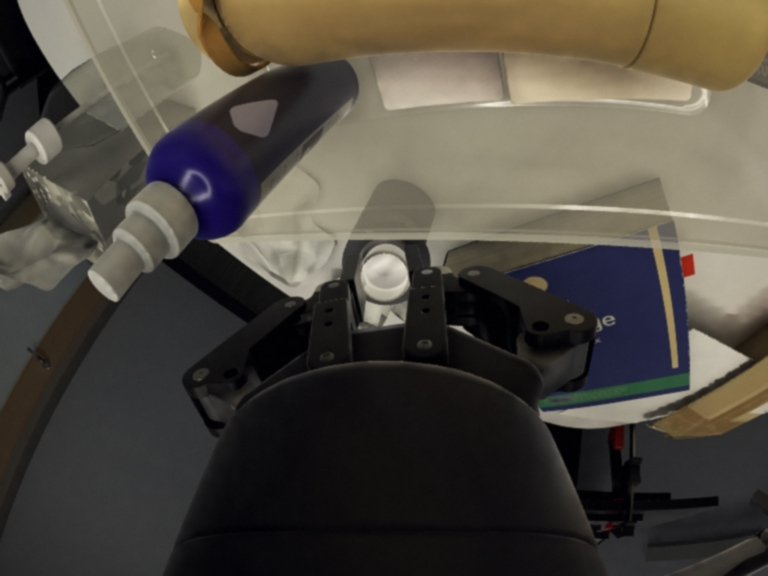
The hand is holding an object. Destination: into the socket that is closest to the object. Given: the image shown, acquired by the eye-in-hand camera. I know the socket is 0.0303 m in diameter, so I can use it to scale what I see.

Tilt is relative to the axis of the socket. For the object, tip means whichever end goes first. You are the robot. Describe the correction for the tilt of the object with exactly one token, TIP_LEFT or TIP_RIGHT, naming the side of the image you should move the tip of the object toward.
TIP_LEFT
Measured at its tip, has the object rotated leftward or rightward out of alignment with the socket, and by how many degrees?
Rightward, 1.6°
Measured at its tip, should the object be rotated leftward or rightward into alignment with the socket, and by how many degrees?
Leftward, 1.6°
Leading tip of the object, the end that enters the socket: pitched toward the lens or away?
Away
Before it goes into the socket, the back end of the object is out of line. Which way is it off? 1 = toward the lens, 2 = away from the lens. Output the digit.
1
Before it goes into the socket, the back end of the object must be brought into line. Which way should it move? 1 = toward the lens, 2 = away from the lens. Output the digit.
2
